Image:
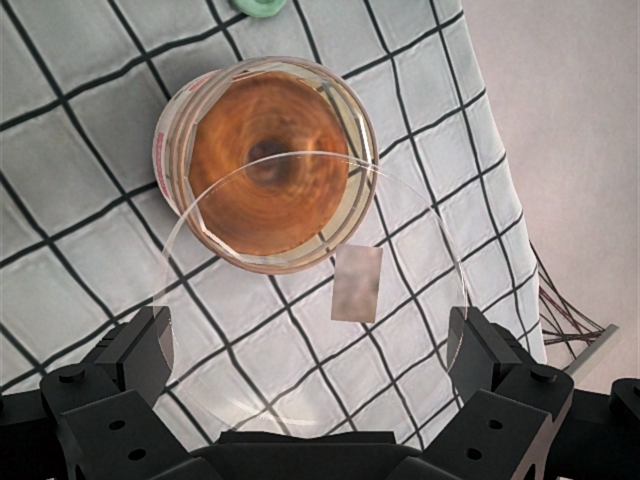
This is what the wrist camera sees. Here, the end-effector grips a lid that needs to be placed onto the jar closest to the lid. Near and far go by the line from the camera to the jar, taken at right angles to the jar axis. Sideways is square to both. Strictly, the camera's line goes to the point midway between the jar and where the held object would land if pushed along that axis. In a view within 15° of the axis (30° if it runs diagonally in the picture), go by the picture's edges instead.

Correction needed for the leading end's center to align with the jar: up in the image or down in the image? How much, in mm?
Up, 34.1 mm
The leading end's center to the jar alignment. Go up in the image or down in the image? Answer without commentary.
Up
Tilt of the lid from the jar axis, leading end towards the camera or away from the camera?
Away
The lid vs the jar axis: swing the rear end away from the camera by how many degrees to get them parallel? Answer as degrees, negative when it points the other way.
24
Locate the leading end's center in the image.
[311, 298]
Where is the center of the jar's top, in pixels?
[288, 171]
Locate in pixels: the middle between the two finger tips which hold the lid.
[310, 328]
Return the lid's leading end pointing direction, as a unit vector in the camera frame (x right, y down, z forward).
[-0.01, -0.24, 0.97]
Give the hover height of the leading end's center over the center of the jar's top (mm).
51.9 mm
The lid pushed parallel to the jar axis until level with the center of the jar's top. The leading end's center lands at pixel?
[251, 252]
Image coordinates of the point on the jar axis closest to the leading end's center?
[360, 192]
